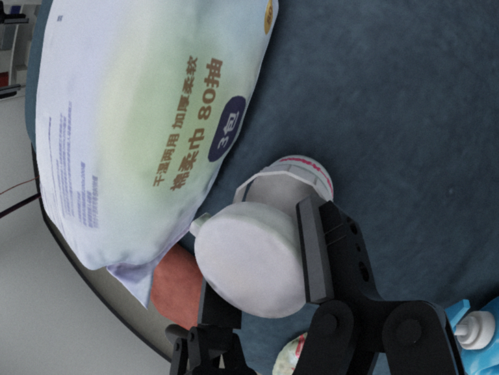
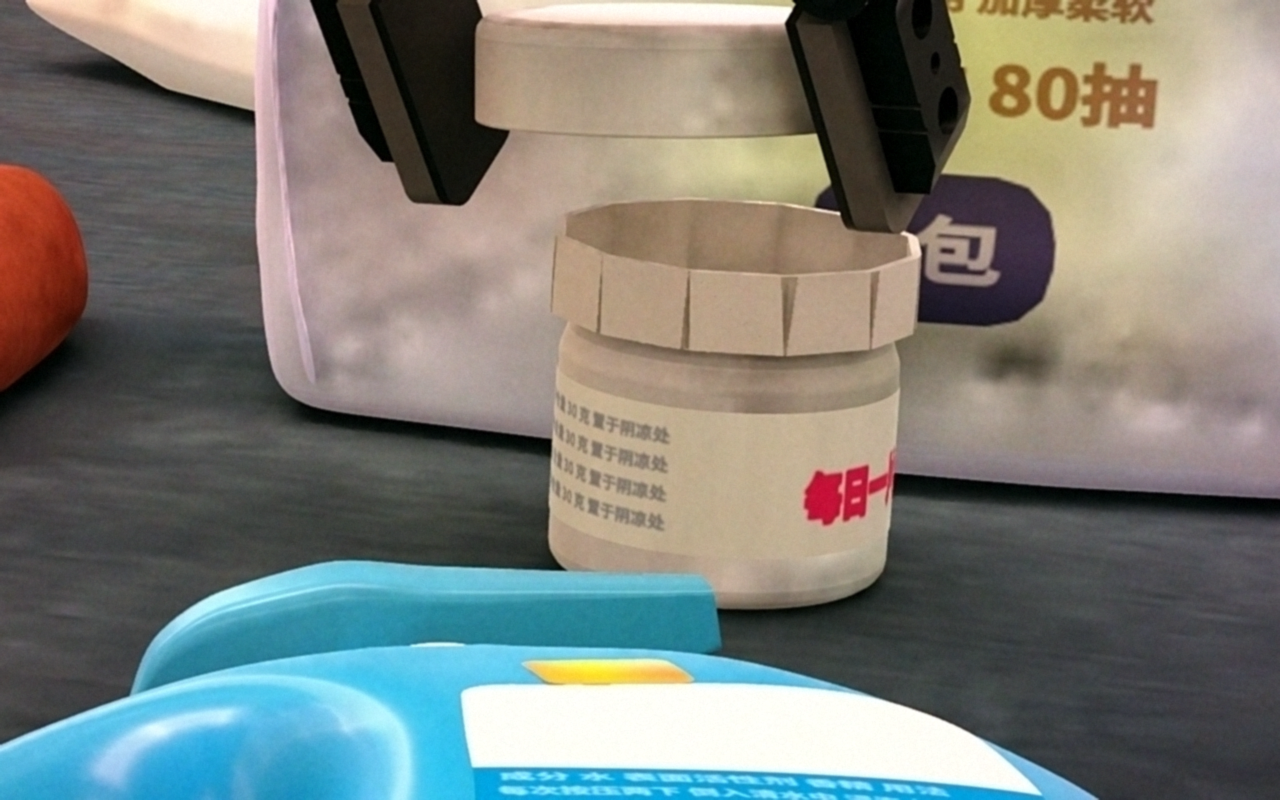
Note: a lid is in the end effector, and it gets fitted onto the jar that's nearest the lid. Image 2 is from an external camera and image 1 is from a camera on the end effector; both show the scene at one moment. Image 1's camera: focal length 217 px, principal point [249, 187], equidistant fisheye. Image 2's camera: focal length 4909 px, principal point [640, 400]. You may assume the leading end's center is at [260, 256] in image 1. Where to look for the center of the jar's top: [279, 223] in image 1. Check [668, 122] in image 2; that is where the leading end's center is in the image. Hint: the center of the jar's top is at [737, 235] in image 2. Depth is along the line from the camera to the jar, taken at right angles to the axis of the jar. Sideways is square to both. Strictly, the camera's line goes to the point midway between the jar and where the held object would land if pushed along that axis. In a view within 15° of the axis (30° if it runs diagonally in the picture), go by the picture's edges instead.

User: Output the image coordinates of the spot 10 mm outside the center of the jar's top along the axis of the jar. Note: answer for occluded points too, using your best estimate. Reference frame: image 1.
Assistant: [272, 234]
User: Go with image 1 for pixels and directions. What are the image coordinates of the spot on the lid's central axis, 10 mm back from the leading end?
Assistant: [249, 270]
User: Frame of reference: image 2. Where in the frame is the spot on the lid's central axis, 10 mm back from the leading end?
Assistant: [669, 48]
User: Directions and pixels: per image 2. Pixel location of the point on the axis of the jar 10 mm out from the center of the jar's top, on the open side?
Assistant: [741, 163]
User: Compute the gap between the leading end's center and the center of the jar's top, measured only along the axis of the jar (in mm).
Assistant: 15 mm
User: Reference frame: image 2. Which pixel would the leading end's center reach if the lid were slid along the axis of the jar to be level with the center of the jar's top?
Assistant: [662, 230]
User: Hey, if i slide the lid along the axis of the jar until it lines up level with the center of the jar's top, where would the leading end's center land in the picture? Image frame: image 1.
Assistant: [270, 238]
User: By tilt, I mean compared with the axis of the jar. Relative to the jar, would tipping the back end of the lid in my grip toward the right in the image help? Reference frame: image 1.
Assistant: Yes
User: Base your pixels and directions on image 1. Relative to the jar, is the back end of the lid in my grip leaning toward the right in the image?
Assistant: No
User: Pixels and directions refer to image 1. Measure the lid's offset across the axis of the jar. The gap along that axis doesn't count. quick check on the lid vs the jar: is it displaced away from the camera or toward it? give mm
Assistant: away from the camera, 10 mm
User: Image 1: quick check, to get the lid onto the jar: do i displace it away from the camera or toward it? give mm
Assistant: toward the camera, 10 mm
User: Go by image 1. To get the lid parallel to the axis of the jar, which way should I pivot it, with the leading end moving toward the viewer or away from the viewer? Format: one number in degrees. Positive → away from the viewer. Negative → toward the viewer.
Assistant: 3
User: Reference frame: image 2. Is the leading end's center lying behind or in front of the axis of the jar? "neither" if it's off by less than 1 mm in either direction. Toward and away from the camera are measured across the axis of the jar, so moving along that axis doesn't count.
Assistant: neither
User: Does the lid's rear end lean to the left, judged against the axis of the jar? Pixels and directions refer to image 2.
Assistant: yes
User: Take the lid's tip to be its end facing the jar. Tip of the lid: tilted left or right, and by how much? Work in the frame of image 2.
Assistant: Right by 3°
